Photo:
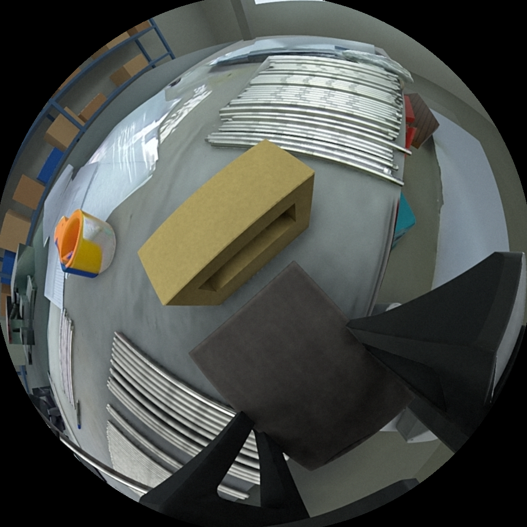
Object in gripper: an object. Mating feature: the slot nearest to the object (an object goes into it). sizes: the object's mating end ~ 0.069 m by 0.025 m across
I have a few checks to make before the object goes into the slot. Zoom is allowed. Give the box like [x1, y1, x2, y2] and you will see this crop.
[180, 90, 500, 410]
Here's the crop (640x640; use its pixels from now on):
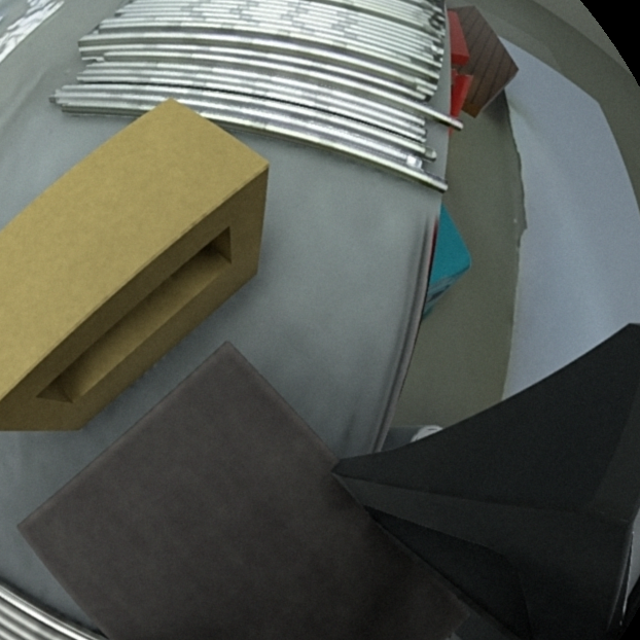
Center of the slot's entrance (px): (142, 323)
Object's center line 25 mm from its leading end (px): (191, 516)
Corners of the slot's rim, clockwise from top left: (34, 397), (229, 225), (231, 264), (74, 403)
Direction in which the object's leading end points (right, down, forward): [-0.65, -0.71, 0.28]
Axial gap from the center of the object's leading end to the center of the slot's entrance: 24.8 mm
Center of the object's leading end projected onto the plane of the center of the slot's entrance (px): (71, 369)
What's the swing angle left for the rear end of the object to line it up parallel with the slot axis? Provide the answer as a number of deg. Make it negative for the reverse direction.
1.0
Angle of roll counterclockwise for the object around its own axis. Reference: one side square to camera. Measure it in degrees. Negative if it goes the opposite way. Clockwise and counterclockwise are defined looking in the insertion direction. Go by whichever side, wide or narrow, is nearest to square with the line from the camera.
13.7
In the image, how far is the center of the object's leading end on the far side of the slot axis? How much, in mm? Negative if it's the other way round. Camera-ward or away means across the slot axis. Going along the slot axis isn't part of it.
-7.1
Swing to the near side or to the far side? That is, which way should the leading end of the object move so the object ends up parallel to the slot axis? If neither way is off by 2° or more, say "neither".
neither
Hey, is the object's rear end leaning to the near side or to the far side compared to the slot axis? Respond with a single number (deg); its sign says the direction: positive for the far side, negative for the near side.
-0.7
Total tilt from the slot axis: 1.2°
